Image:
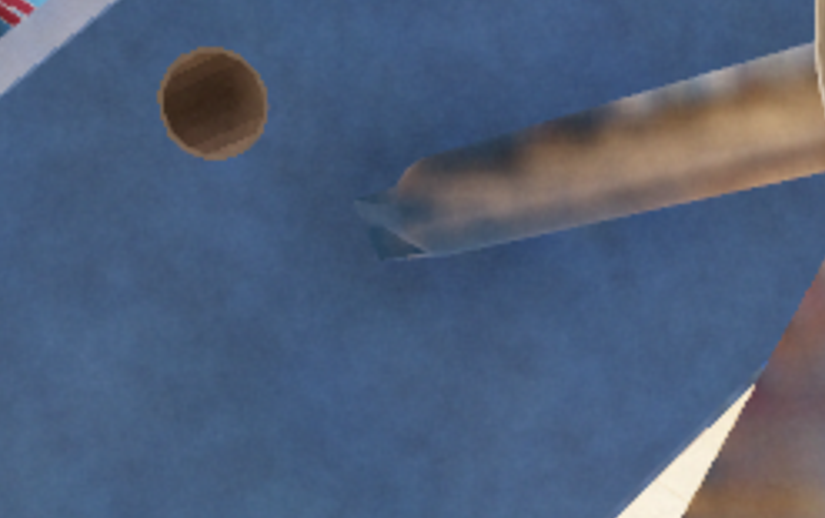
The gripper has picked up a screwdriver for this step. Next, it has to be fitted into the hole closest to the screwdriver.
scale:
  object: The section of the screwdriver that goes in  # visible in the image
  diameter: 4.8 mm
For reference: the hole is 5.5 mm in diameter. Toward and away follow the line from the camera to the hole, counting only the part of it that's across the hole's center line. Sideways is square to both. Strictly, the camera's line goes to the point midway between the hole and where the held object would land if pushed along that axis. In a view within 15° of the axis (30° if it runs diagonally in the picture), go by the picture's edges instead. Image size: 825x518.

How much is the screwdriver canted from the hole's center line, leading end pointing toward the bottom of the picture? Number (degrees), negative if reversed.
-1

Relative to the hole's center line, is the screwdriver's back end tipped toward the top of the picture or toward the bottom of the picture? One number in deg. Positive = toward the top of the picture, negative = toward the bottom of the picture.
-1

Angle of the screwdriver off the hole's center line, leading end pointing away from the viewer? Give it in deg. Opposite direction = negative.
2

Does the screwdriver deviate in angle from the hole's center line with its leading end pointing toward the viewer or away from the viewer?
Away

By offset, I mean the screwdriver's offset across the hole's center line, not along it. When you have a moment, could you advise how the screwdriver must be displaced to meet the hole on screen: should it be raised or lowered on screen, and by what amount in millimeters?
Raised, 8.6 mm

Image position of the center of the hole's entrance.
(213, 103)

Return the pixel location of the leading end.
(373, 222)

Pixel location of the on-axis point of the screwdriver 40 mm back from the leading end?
(674, 147)

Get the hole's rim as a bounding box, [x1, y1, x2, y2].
[163, 52, 263, 154]

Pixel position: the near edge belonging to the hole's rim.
(166, 122)

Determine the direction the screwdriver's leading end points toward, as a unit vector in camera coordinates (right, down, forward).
[-0.46, 0.11, 0.88]

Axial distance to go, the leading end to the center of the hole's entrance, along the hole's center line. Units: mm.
16.3 mm

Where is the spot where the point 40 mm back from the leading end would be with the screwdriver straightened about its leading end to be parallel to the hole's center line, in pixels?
(699, 110)

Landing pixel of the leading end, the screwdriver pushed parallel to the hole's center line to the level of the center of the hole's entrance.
(270, 257)

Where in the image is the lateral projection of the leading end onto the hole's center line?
(312, 57)
